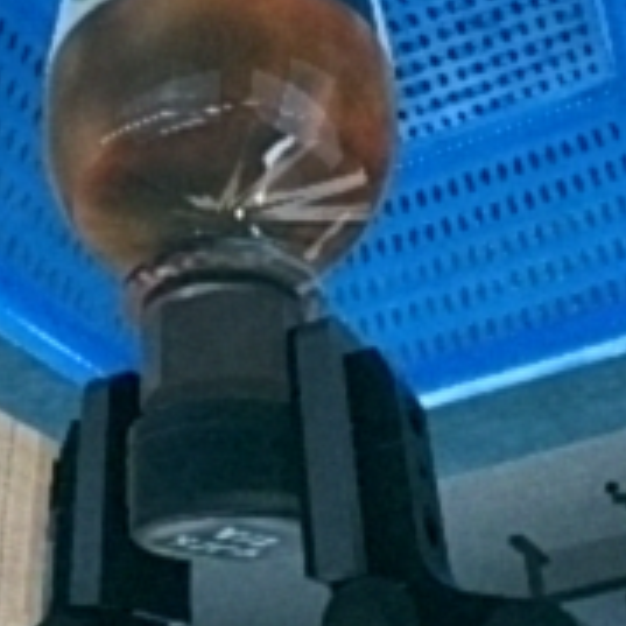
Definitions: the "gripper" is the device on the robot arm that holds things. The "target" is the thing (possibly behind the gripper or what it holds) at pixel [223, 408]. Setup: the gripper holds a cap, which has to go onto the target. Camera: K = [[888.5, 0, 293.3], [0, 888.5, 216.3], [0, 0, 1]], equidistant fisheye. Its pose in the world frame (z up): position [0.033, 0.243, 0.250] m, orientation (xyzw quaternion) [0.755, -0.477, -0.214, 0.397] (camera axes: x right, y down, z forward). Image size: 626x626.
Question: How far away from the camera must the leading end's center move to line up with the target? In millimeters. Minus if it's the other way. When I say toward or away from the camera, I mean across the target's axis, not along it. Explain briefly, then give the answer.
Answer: Leading end at (229, 435), target at (223, 408)
Gap along the axis ≈ 3.0 mm
Pushed straight on, it lands at (229, 417)
Its miss has a component of 9.1 px further from the camera
Scale that way ≈ 2.72 px/mm
Offset = 9.1 / 2.72 = 3.3 mm
Final answer: -3.3

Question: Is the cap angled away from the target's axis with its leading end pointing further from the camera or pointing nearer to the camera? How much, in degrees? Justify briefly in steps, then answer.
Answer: If it were straight, the cap would be seen about 68° from end-on
It's seen about 69° from end-on
Its rear end leans 69 - 68 = 1° further from the camera, so its leading end points nearer to the camera
Final answer: 1 degree nearer

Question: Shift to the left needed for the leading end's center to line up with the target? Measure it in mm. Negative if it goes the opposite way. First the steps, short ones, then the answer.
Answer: Leading end at (229, 435), target at (223, 408)
Gap along the axis ≈ 3.0 mm
Pushed straight on, it lands at (229, 417)
Its miss has a component of 5.4 px to the right
Scale that way ≈ 6.75 px/mm
Offset = 5.4 / 6.75 = 0.8 mm
Final answer: 0.8

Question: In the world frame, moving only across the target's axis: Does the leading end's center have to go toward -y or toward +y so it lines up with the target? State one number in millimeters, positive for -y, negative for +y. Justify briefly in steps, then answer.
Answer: Move to the right ≈ -0.8 mm, along [0.40, -0.92, 0.00]
Move further from the camera ≈ -3.3 mm, along [-0.92, -0.40, 0.00]
y: -0.8 × -0.92 + -3.3 × -0.4 = 2.1 mm
Final answer: -2.1

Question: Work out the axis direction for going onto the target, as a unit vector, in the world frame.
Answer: [0.00, 0.00, -1.00]

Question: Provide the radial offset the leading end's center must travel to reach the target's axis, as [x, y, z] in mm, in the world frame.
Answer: [2.7, 2.1, 0.0]

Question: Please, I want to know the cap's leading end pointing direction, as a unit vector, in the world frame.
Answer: [0.02, 0.01, -1.00]
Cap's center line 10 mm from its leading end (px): (231, 499)
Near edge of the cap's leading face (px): (229, 395)
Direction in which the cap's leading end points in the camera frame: [-0.06, -0.82, 0.57]
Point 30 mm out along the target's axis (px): (229, 609)
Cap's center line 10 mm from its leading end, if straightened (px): (231, 499)
